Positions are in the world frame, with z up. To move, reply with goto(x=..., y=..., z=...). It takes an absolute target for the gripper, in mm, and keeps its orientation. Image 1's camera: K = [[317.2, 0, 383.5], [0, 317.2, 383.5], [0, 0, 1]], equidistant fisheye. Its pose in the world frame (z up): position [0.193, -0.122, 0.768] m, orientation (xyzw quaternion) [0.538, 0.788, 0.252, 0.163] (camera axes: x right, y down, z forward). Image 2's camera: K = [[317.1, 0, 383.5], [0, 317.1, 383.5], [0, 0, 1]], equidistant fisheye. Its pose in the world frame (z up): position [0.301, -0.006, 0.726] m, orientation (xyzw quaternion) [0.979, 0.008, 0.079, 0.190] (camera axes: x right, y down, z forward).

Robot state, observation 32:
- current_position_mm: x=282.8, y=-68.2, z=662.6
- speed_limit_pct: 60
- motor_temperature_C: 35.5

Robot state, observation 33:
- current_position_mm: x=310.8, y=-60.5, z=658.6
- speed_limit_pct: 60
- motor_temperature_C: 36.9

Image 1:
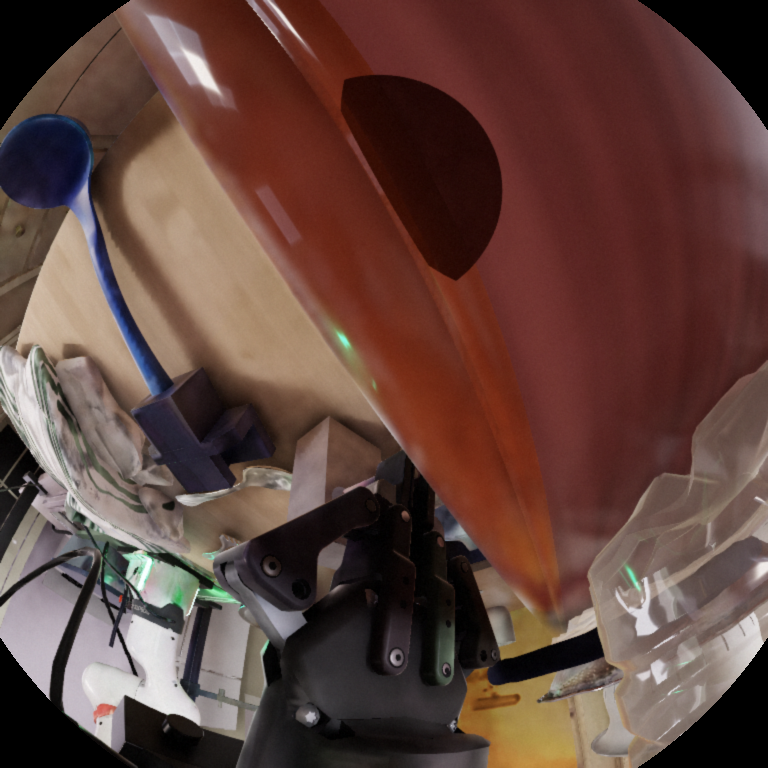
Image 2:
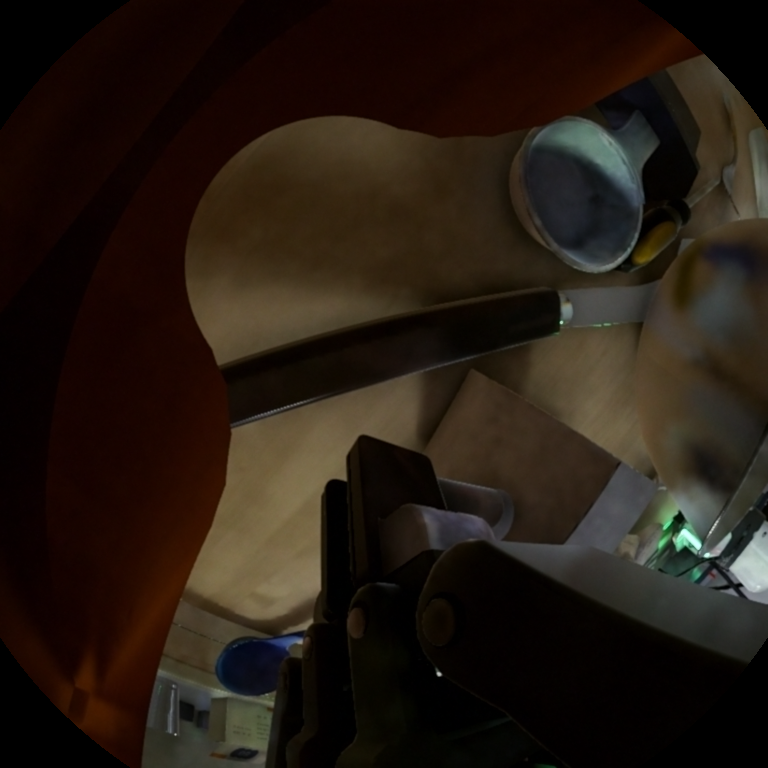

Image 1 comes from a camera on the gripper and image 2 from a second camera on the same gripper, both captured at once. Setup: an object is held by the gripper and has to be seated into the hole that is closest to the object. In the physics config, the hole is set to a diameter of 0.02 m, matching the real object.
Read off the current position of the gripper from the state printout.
x=310.8, y=-60.5, z=658.6
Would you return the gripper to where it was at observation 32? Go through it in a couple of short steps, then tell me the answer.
Now at x=310.8, y=-60.5, z=658.6
Move by x=-28.0, y=-7.7, z=4.0
x: 310.8 - 28.0 = 282.8
y: -60.5 - 7.7 = -68.2
z: 658.6 + 4.0 = 662.6
Final answer: goto(x=282.8, y=-68.2, z=662.6)
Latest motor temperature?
36.9 C
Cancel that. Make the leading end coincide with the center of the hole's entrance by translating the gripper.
goto(x=312.2, y=-63.3, z=660.0)
